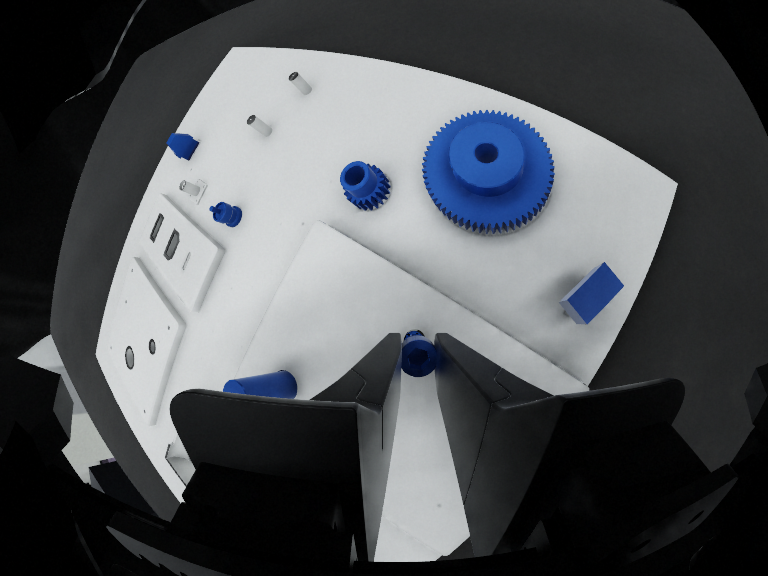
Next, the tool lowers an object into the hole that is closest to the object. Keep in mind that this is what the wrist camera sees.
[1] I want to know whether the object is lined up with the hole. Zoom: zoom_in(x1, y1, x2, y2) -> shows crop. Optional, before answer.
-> zoom_in(360, 300, 460, 400)
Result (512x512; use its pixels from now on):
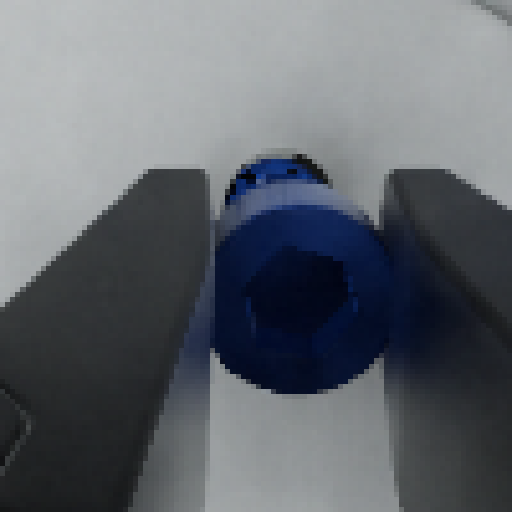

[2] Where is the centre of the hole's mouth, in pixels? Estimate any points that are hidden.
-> [280, 204]

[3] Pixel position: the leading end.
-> [274, 206]

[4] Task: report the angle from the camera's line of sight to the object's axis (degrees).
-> 12.9 deg

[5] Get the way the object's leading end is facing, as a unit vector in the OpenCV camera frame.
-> [0.03, -0.06, 1.00]

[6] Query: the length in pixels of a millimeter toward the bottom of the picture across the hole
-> 12.0

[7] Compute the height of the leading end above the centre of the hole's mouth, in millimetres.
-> 3.6 mm

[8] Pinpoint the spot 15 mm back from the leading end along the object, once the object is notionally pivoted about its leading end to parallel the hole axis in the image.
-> [219, 215]

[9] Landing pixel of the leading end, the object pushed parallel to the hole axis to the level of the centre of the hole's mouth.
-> [285, 203]

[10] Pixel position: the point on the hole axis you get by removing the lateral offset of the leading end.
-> [268, 206]

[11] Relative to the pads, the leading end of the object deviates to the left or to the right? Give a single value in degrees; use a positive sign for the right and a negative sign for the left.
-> 0.3

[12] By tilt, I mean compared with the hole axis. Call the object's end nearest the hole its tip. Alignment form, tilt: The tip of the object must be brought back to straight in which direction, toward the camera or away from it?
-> The tip must be brought back 16.7° toward the camera.

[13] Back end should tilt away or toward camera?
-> away

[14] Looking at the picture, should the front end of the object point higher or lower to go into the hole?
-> lower

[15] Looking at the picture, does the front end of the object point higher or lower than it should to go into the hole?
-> higher
